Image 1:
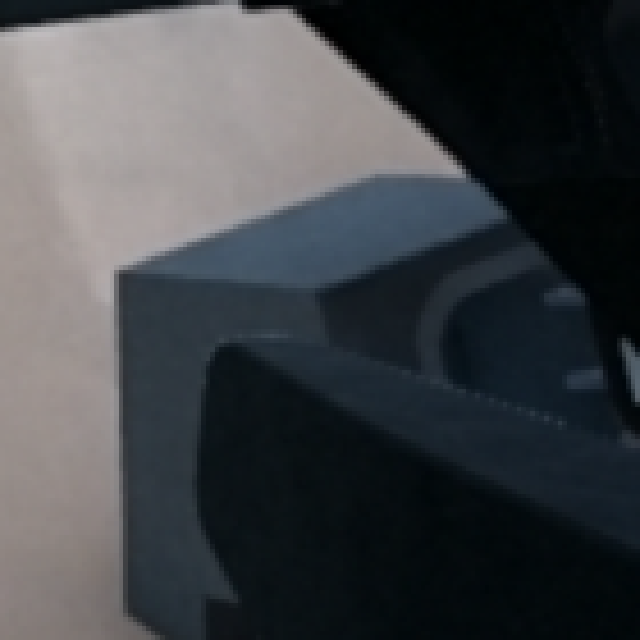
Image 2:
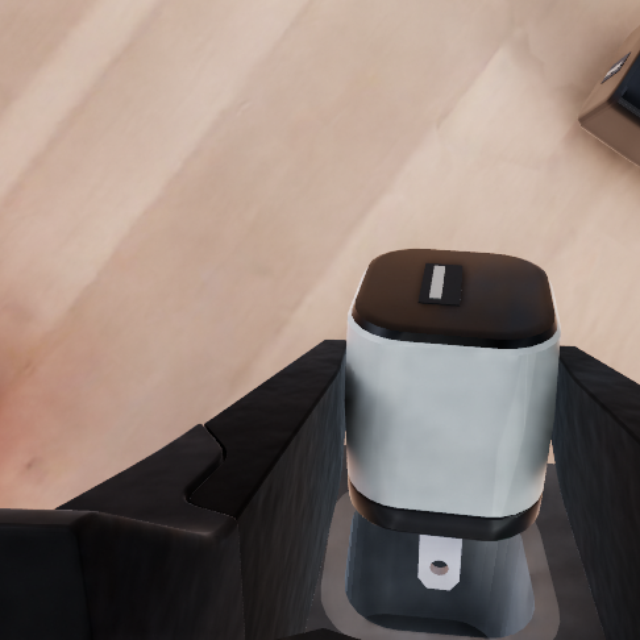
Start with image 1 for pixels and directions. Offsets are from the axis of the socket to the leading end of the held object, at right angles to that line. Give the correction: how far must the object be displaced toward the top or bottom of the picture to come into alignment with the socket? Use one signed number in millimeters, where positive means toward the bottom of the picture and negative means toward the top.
+7.0 mm

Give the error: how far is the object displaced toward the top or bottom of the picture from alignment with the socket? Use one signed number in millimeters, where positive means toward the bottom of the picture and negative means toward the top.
-7.0 mm

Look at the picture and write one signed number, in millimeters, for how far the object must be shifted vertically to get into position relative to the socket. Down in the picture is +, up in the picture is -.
+7.0 mm

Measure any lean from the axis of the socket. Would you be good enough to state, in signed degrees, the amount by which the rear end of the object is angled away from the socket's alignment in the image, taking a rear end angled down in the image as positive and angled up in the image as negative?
-5°

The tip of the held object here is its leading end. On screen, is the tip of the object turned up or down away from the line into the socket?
down

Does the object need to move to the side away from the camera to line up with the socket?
Yes

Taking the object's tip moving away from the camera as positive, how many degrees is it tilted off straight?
-2°
